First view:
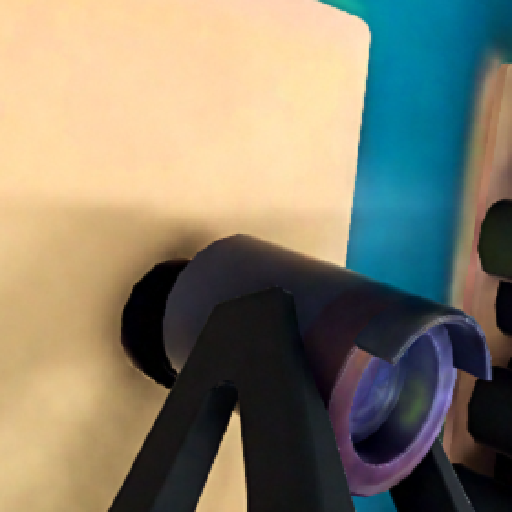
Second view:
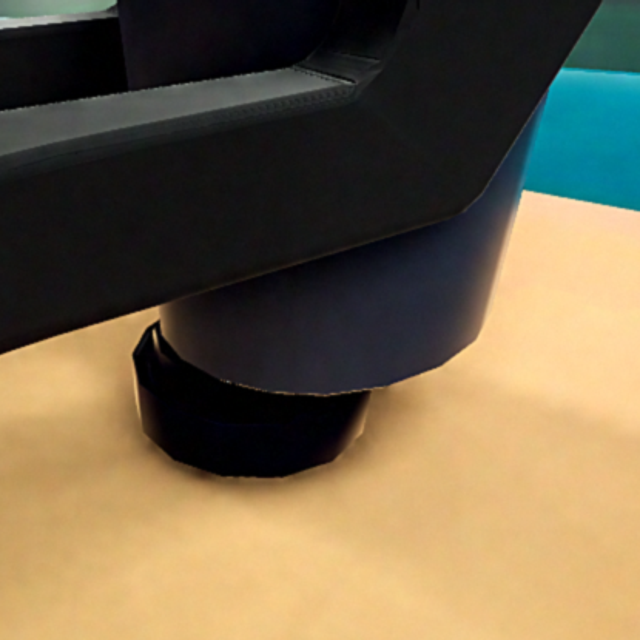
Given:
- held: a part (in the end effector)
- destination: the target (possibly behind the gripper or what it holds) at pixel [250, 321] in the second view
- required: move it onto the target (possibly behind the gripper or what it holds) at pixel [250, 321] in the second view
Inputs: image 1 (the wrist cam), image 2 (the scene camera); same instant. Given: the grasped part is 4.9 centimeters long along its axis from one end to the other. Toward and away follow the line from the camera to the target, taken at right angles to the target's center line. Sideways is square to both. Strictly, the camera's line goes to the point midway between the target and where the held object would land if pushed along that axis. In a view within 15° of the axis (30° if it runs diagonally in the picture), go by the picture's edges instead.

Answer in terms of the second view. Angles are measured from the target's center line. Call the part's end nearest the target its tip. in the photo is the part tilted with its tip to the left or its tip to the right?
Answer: right

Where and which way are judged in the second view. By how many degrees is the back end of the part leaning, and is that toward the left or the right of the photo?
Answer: 3.7°, toward the left.

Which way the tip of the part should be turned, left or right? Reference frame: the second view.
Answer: It should be turned to the left.

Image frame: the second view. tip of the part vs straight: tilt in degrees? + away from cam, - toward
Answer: +2.0°

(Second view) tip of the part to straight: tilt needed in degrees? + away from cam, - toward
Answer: -2.0°

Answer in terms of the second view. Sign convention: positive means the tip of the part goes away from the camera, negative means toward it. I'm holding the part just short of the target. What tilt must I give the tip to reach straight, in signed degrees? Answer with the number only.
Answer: -2.0

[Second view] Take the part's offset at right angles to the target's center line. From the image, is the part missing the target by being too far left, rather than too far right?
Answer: No

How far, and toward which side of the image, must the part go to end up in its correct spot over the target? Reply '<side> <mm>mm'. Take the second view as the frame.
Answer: left 5.7mm

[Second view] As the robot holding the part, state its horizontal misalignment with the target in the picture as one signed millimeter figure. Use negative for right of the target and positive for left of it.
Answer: -5.7 mm
